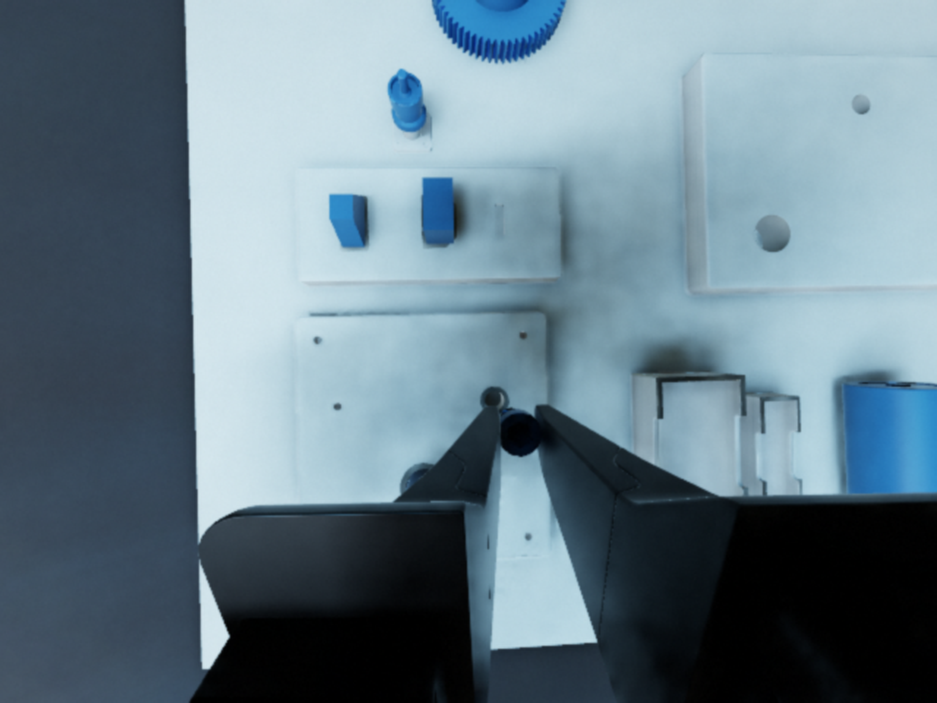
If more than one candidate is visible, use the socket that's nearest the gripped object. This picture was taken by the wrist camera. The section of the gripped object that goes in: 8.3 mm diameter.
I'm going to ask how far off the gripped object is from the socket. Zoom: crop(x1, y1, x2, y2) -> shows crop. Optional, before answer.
crop(430, 330, 580, 480)
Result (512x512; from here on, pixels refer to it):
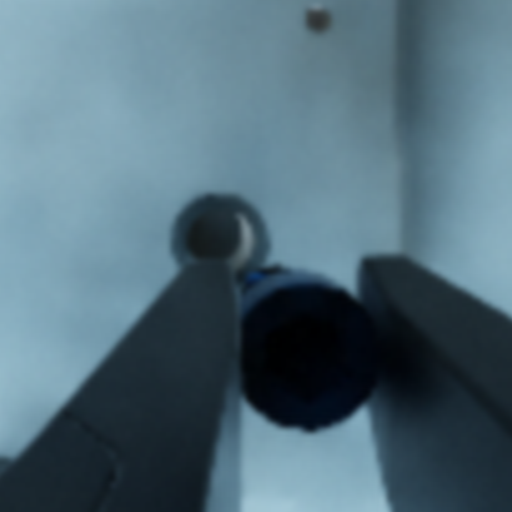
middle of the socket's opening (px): (220,242)
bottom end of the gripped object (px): (276,302)
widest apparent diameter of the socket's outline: 68 px
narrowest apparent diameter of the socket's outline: 66 px
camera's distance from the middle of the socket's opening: 15.1 cm
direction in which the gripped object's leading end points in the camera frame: [0.03, 0.03, 1.00]
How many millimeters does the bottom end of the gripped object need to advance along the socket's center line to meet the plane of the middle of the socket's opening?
Unclear from nearly end-on: roughly 19 to 35 mm. A look from the side would settle it.
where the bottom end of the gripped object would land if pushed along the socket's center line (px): (245,267)
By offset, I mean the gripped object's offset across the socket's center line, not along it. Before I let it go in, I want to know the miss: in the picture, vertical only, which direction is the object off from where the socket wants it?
Down
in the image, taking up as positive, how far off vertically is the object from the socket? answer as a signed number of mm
-3.4 mm
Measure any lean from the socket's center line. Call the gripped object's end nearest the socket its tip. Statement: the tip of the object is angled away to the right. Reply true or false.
true
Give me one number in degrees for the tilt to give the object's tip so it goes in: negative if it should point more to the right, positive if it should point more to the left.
+5°
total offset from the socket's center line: 4.8 mm
